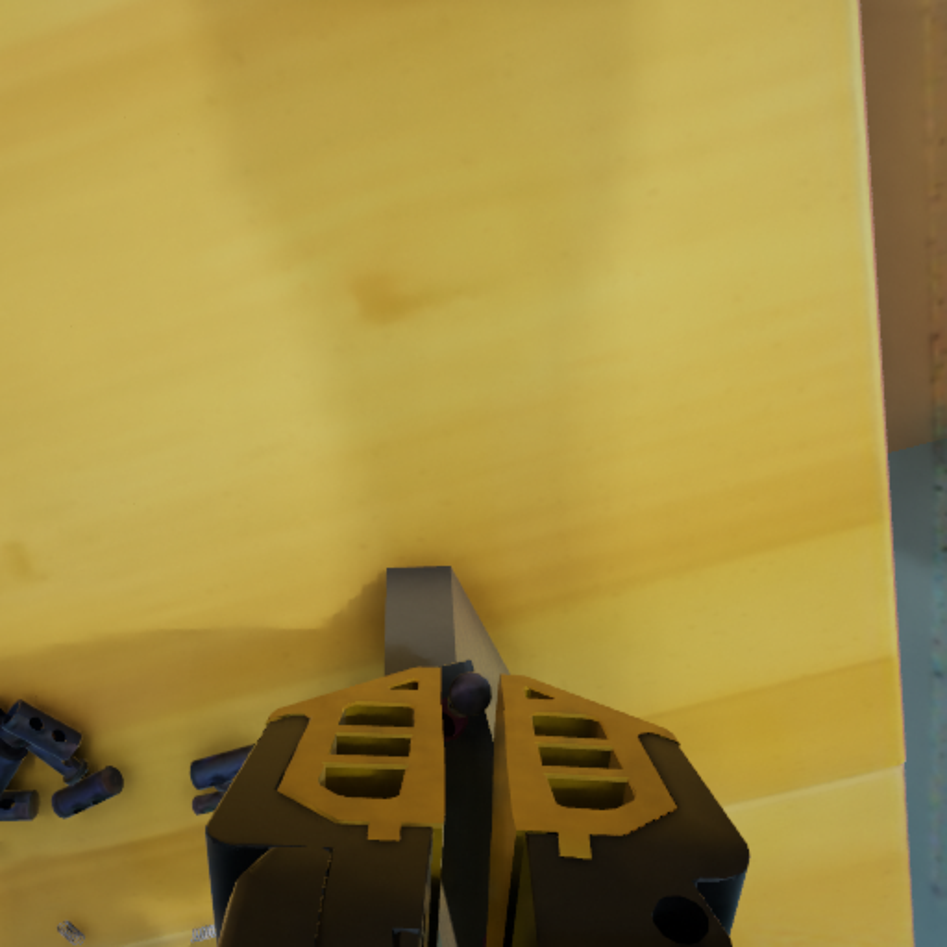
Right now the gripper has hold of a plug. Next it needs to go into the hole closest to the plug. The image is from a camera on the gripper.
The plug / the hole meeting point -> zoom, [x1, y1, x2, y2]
[360, 590, 550, 780]
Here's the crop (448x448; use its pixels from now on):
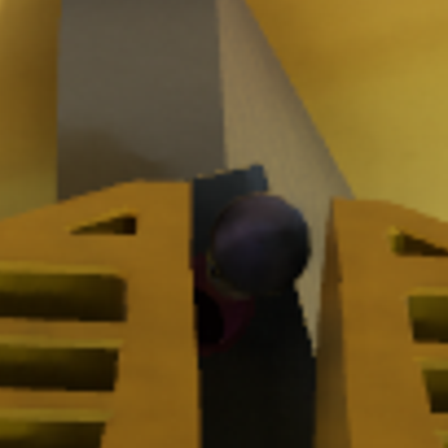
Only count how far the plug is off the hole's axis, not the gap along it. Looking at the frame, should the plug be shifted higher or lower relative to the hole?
Lower
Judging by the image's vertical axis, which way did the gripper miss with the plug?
Up
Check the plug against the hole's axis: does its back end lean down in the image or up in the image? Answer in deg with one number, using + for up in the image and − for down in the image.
-5.1
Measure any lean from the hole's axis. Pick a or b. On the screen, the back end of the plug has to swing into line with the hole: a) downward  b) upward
b
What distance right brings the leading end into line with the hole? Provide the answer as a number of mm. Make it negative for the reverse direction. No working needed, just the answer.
-2.3
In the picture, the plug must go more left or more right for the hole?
More left
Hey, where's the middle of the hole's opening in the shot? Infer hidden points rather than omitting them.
x=204, y=304
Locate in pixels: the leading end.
x=237, y=266
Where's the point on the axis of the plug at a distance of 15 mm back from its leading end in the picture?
x=259, y=245
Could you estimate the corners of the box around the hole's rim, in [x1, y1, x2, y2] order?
[163, 263, 244, 345]
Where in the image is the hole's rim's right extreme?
x=244, y=305
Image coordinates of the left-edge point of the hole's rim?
x=163, y=303
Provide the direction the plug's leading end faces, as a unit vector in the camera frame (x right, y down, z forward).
[-0.11, 0.32, 0.94]
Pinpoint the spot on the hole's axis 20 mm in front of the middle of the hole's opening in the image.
x=246, y=255
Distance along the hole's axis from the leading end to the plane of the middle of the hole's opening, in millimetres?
Hard to tell from nearly end-on: roughly 0 to 9 mm. A look from the side would help.
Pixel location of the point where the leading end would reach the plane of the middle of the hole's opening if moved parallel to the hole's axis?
x=233, y=271
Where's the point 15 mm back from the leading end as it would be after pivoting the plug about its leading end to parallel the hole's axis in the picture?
x=271, y=227
